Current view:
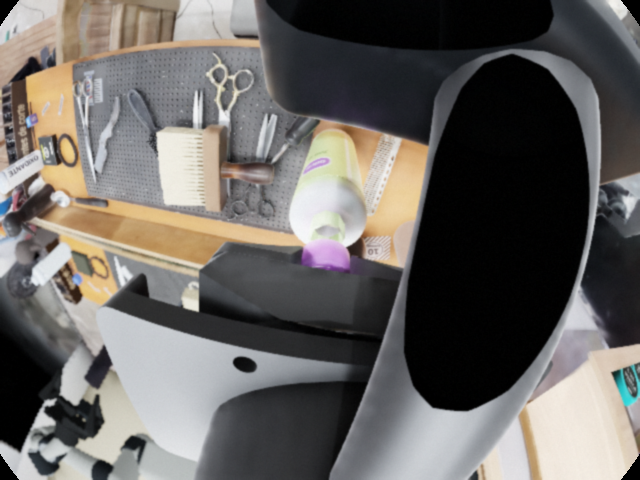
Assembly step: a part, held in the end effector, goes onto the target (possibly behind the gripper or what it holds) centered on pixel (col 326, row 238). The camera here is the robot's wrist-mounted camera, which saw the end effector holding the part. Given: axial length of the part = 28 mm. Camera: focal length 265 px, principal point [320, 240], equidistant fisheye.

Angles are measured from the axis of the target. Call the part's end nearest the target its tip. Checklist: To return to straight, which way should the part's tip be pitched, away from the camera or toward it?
The tip should be pitched 7° away from the camera.
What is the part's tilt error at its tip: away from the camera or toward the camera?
The tip is off by 7° toward the camera.
